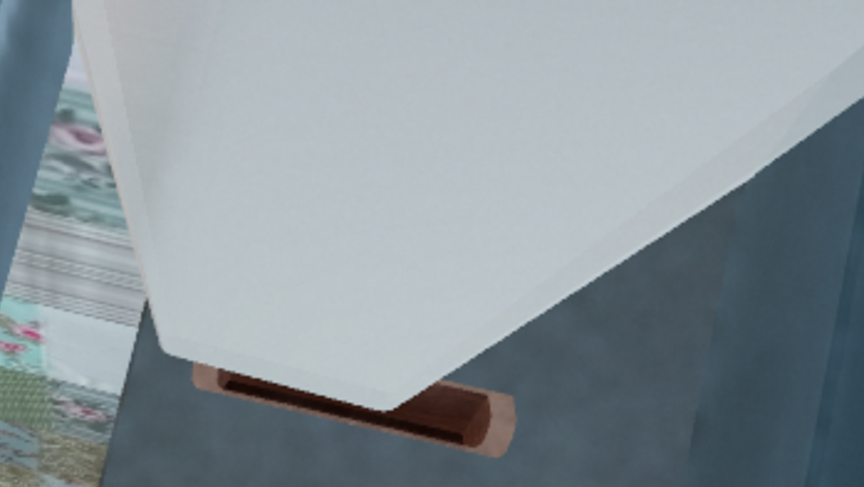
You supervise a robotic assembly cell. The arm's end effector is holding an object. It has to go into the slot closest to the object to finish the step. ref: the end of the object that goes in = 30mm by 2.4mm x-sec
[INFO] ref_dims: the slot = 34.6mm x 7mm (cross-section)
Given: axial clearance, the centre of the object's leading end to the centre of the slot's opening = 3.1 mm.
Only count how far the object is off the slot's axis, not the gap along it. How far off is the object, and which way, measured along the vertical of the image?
1.6 mm toward the top

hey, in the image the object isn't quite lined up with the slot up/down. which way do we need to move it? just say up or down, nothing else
down

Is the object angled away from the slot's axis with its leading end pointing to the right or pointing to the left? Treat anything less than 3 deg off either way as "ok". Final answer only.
ok

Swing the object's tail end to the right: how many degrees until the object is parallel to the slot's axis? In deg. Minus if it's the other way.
1

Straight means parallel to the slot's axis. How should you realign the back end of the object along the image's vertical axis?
Tilt it up

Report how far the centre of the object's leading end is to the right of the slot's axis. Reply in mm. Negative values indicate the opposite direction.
-9.7

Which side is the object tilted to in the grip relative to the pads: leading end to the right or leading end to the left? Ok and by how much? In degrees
1 deg left

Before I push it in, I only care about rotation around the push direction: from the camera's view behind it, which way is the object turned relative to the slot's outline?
Clockwise
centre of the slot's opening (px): (354, 392)
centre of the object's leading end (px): (277, 374)
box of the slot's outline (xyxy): [217, 340, 491, 444]
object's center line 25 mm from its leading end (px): (285, 355)
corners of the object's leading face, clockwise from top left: (169, 335), (392, 394), (386, 413), (164, 353)
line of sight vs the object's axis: 5 deg
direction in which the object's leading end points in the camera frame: [0.06, 0.00, 1.00]
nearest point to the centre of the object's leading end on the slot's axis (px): (356, 386)
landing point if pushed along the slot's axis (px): (275, 380)
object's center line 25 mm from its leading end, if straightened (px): (289, 318)
